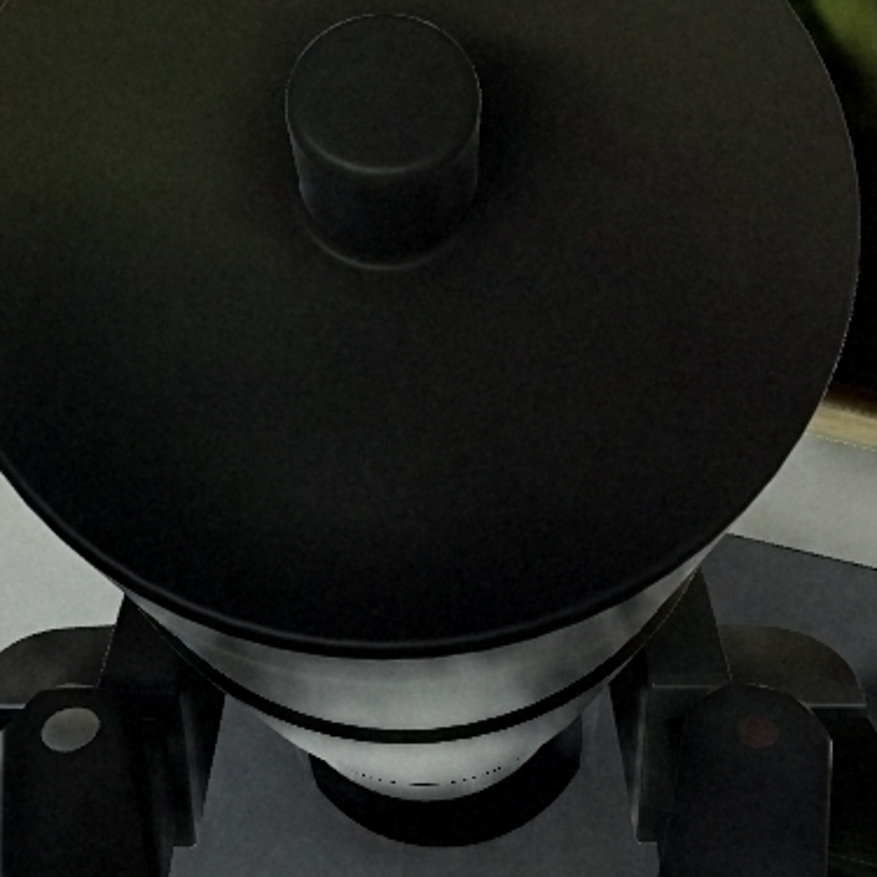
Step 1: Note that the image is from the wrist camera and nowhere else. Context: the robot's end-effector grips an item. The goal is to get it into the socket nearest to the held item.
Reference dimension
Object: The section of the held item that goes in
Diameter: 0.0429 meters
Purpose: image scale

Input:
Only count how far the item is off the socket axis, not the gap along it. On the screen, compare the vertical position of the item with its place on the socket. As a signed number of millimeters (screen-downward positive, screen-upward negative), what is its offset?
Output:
-4.2 mm
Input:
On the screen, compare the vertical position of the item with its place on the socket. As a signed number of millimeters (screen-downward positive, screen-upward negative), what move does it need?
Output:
+4.2 mm
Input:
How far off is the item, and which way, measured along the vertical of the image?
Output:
4.2 mm toward the top
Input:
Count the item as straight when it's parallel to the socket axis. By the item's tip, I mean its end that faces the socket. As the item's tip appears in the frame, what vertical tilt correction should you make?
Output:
Tip tilted down
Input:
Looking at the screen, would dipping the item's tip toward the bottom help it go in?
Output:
Yes
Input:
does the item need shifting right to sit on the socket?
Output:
yes
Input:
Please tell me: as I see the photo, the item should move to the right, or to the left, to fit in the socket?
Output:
To the right
